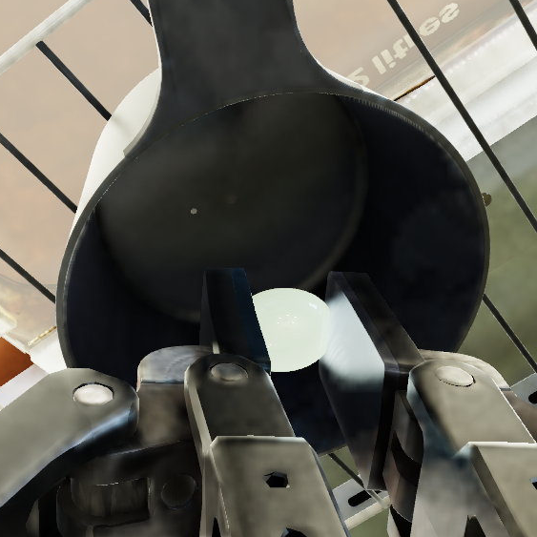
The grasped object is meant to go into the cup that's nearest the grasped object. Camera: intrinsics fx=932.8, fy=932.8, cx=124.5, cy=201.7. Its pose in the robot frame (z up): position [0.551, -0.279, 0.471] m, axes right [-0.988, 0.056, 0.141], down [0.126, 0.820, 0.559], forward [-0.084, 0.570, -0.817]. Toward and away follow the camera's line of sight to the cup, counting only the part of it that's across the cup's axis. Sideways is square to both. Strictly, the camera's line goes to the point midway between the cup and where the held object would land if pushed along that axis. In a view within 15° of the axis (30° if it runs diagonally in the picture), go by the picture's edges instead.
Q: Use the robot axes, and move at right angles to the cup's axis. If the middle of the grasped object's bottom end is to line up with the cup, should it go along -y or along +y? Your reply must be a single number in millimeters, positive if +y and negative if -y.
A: +0.9

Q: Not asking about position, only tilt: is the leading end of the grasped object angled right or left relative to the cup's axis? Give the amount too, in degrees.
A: 10.6° right

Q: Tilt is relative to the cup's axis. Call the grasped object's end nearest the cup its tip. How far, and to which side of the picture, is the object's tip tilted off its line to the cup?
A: 10.6° to the right

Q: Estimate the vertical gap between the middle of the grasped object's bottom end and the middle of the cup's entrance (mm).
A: 3.1

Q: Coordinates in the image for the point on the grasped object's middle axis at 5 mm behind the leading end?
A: (283, 335)

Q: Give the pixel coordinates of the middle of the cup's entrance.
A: (276, 306)

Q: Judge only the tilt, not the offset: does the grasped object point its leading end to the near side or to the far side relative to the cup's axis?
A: near side

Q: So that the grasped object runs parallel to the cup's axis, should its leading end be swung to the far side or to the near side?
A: far side

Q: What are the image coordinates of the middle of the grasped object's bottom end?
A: (279, 314)

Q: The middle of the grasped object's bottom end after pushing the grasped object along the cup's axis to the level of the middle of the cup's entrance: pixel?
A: (275, 303)

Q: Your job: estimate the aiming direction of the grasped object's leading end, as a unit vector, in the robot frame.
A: [-0.15, -0.13, -0.98]

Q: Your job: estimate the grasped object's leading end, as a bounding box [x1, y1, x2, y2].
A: [232, 282, 327, 344]

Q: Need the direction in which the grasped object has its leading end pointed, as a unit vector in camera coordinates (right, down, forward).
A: [0.00, -0.67, 0.74]

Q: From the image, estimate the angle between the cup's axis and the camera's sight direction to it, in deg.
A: 44.1

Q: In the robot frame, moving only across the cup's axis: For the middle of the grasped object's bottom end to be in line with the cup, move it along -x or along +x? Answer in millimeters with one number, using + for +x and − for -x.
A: -0.2

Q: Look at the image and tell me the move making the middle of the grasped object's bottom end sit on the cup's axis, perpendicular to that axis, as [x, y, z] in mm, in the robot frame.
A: [-0.2, 0.9, 0.0]

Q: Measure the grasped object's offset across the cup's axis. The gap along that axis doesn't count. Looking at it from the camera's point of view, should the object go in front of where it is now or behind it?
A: behind

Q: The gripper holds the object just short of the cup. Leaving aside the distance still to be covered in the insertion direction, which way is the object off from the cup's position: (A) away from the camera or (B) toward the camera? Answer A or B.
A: B

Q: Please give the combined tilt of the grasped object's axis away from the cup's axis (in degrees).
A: 11.3
